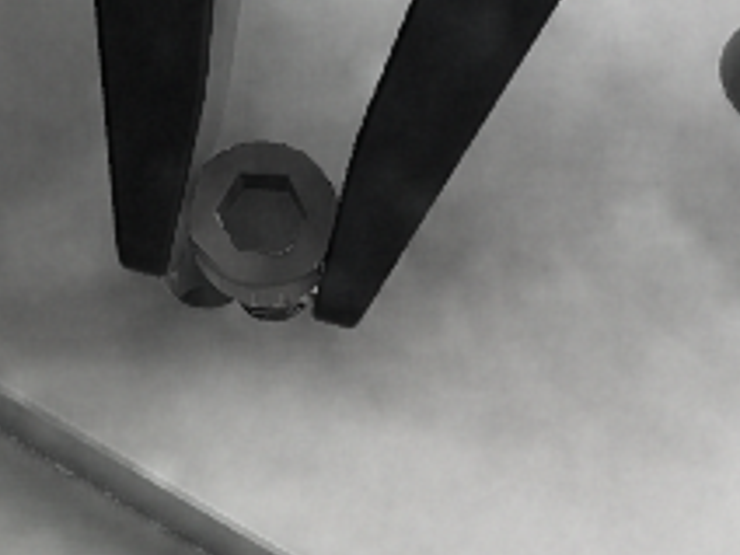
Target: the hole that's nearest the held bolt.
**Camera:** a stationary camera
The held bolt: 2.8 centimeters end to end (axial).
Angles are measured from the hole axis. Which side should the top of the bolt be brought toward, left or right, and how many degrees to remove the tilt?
Right, 3°
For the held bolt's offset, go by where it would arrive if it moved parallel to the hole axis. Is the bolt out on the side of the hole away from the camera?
No
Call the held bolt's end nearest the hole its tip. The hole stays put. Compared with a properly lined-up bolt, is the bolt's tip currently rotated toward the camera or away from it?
The tip is rotated 13° away from the camera.
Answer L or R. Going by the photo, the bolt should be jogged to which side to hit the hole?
L
